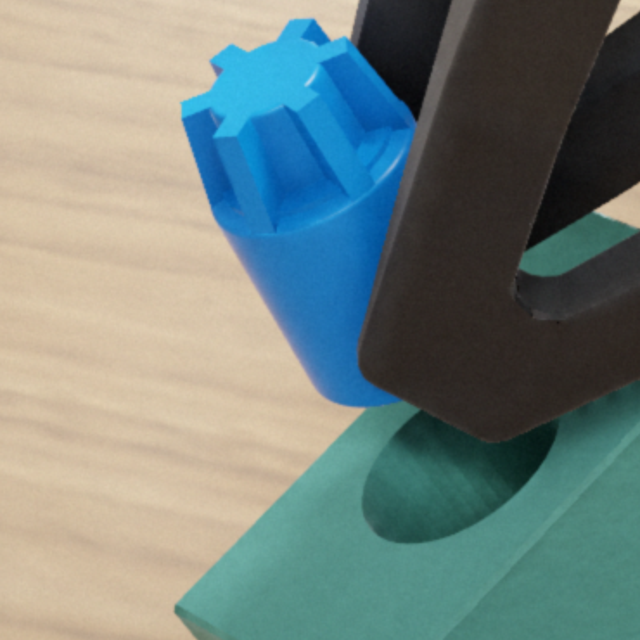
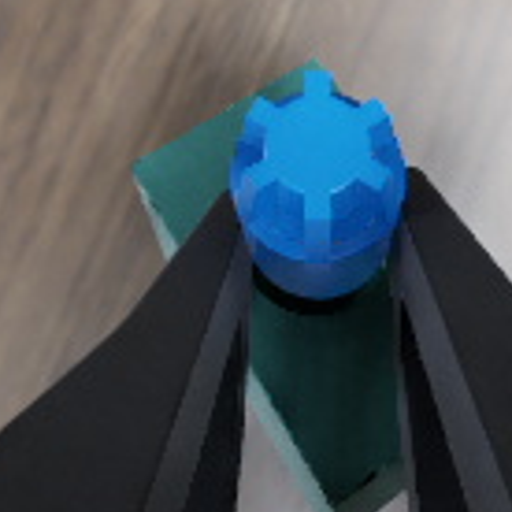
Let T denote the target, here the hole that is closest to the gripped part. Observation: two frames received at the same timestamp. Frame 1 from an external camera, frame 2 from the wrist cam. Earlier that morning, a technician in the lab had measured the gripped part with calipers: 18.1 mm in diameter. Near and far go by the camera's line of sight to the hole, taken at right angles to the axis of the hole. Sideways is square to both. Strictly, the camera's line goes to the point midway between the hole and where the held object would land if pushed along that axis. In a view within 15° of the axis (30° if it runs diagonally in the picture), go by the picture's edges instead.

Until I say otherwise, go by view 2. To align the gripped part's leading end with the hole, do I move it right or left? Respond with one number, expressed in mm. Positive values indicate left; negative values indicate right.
+0.5
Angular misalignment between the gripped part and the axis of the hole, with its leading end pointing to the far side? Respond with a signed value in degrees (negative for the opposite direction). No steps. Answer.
+7
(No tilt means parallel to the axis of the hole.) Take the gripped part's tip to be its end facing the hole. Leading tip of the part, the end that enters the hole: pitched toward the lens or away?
Away
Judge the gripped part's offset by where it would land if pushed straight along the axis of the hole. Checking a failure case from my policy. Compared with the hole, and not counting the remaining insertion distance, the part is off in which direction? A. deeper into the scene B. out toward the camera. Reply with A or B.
B
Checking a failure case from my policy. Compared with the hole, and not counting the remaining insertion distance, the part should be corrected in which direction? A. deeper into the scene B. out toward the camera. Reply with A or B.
A
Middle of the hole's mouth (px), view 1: [460, 457]
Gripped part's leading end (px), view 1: [408, 336]
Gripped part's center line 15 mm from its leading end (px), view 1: [333, 202]
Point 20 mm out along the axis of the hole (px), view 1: [338, 296]
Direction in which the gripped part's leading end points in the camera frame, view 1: [0.37, 0.75, 0.55]
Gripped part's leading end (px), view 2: [318, 222]
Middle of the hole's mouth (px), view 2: [315, 241]
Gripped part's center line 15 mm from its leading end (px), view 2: [317, 185]
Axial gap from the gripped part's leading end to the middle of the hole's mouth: 12.9 mm
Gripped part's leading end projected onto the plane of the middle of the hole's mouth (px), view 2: [319, 260]
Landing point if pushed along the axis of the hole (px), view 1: [485, 439]
